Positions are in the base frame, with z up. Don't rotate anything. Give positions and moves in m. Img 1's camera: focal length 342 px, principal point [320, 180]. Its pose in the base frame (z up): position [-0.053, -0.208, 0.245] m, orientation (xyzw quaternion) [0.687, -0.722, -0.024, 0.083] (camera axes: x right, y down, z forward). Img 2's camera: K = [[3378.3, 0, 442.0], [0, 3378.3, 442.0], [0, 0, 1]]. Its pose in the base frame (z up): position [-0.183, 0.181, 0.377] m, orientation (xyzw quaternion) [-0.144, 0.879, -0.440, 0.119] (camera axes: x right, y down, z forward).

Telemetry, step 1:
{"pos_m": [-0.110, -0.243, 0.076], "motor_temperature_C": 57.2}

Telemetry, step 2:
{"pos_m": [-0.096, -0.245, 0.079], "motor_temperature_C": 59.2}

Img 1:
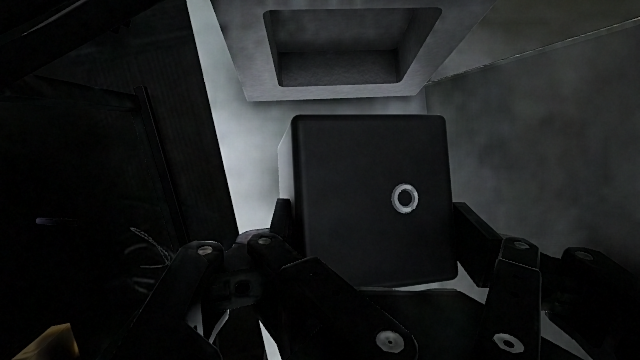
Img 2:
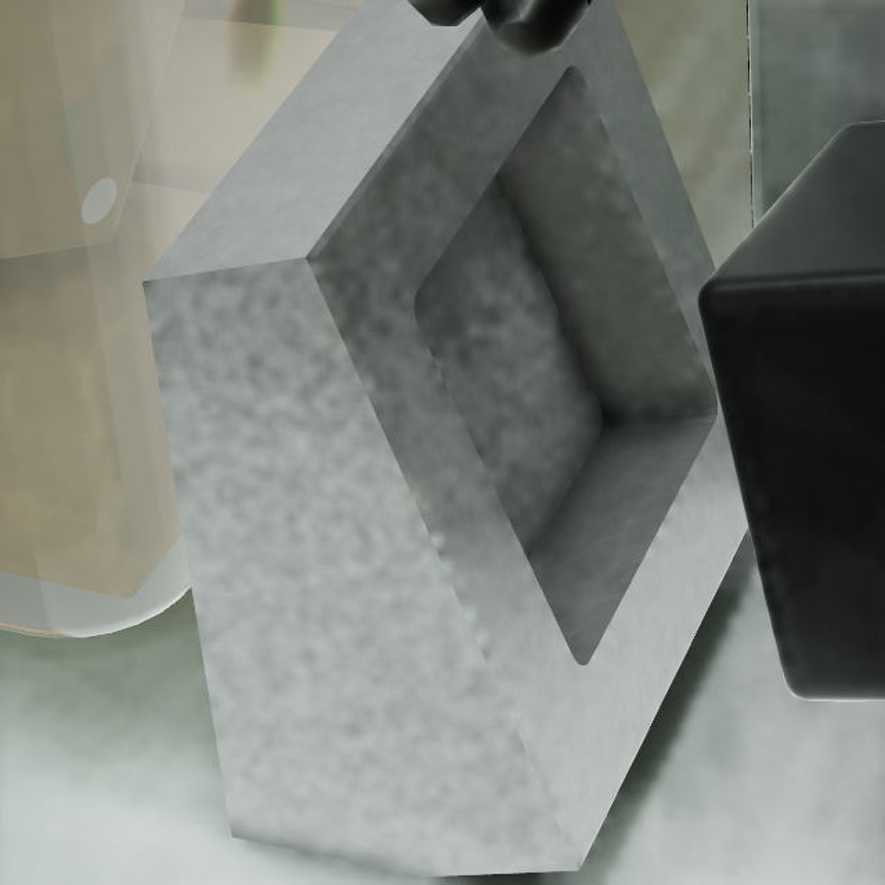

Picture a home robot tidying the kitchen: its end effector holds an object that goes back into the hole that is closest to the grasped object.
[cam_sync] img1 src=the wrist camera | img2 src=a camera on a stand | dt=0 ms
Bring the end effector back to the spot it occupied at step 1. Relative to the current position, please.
[-0.014, 0.002, -0.003]
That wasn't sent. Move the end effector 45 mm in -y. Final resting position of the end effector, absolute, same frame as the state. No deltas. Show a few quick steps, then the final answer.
Now at [-0.096, -0.245, 0.079]
Move by [0.000, -0.045, 0.000]
x: -0.096 + 0.000 = -0.096
y: -0.245 - 0.045 = -0.290
z: 0.079 + 0.000 = 0.079
Answer: [-0.096, -0.290, 0.079]
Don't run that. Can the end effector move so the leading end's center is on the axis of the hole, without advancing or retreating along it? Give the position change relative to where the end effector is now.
[0.004, 0.002, 0.014]
